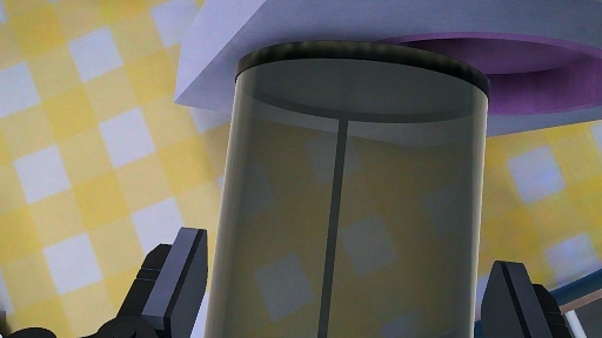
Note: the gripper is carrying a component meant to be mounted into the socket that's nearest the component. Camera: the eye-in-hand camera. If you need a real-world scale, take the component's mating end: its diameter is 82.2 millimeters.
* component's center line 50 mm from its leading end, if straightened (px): [344, 233]
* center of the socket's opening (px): [473, 83]
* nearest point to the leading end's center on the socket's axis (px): [473, 90]
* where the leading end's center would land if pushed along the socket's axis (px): [361, 75]
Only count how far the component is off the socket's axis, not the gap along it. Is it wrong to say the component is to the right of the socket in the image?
Yes
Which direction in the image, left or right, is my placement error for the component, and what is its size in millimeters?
Left, 36 mm
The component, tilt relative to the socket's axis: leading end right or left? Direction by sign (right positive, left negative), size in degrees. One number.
-1
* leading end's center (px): [360, 82]
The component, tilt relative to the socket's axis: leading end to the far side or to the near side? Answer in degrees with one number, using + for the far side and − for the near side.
0
